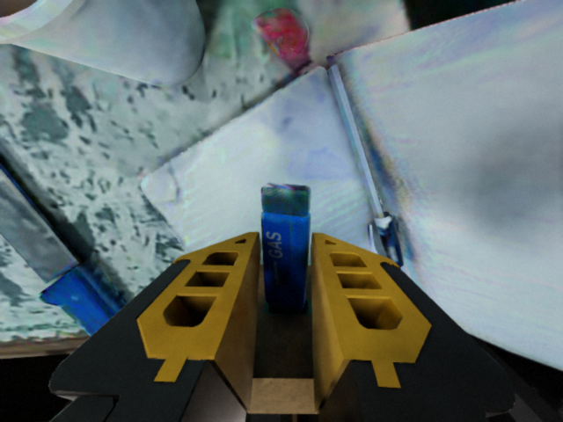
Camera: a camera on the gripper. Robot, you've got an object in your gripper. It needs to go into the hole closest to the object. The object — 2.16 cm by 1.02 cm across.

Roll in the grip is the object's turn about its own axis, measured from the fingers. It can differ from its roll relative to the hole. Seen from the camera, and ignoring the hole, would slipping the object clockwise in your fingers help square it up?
No
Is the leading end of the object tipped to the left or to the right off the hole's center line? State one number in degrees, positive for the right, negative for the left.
1
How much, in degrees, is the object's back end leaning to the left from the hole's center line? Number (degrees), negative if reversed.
1
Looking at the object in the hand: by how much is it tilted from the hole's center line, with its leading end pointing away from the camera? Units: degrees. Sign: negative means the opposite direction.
5
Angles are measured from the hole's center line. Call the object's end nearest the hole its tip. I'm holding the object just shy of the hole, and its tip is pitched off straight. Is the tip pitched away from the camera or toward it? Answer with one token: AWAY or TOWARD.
AWAY
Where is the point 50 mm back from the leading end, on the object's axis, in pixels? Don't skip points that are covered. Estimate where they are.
(285, 221)
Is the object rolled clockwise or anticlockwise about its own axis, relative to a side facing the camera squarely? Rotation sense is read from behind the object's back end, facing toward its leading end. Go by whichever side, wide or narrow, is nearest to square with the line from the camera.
clockwise
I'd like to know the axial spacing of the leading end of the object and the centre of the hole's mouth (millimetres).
1.9 mm
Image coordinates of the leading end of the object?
(285, 302)
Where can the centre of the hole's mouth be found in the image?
(288, 305)
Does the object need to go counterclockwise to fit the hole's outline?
Yes
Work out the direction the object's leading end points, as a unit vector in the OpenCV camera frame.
[0.00, 0.91, 0.41]
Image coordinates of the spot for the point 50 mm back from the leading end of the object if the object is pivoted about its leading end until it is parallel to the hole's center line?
(287, 217)
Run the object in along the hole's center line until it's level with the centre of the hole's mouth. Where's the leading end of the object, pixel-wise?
(285, 305)
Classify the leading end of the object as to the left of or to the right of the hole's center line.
left
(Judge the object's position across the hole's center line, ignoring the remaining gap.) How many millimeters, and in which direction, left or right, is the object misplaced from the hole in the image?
1.7 mm, left
